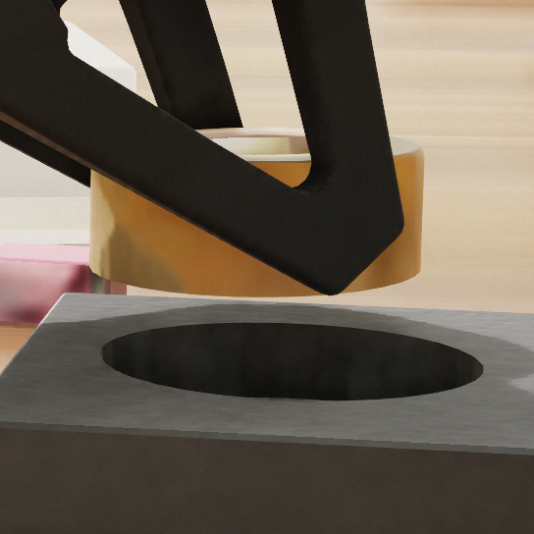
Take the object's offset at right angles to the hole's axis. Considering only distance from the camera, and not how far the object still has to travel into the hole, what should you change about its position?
Move it closer to the camera

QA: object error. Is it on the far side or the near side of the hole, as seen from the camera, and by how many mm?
Far side, 20.0 mm

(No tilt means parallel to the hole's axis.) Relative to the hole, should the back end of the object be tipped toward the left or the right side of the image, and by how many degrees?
Toward the right side, 2 degrees

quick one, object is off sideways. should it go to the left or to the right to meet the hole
to the right
